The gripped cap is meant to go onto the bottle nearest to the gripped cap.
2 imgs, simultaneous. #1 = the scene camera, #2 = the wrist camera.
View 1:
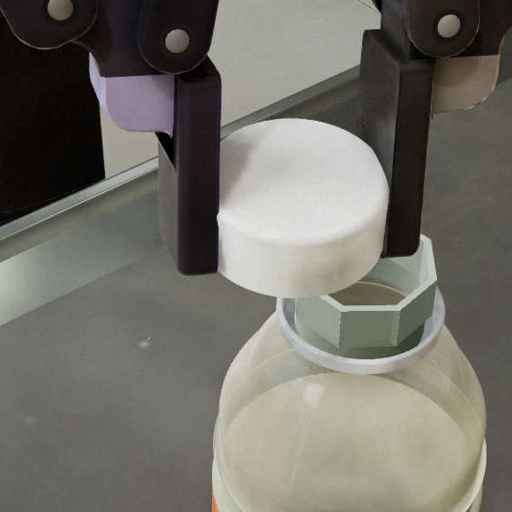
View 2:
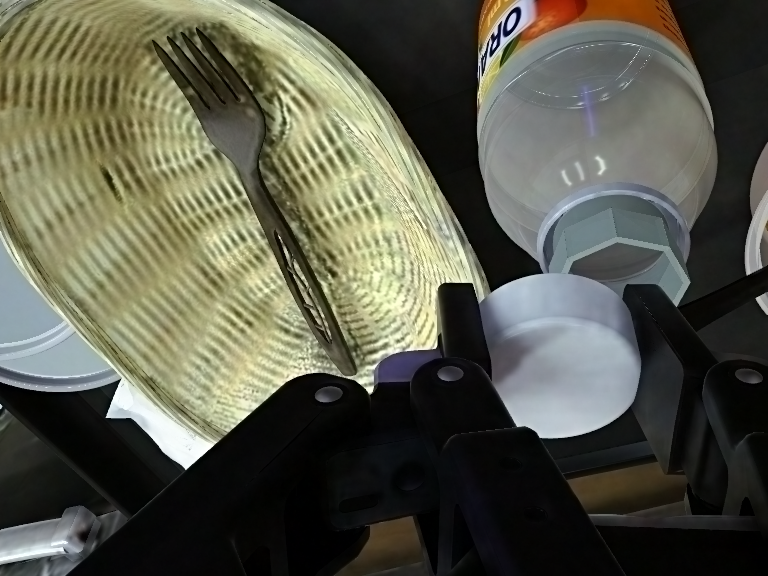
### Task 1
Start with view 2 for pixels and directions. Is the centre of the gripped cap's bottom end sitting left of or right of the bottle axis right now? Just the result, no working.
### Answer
left
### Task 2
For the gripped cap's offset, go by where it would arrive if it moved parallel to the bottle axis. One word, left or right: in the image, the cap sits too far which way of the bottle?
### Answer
left
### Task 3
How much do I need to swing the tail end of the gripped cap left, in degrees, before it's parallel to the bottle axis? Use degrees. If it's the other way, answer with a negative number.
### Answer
+1
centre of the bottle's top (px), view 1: [365, 259]
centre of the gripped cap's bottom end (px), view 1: [291, 233]
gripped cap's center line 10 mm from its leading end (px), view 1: [293, 192]
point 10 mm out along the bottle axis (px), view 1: [369, 221]
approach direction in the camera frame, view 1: [-0.01, 0.67, 0.74]
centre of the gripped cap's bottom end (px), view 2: [548, 335]
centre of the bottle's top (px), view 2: [620, 290]
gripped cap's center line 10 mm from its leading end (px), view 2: [552, 371]
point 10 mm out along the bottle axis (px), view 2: [627, 322]
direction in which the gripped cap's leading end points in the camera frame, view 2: [0.07, -0.65, 0.76]
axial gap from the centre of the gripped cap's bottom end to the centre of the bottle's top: 12.4 mm
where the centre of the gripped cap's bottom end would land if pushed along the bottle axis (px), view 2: [544, 296]
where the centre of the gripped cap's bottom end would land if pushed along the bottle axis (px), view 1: [288, 280]
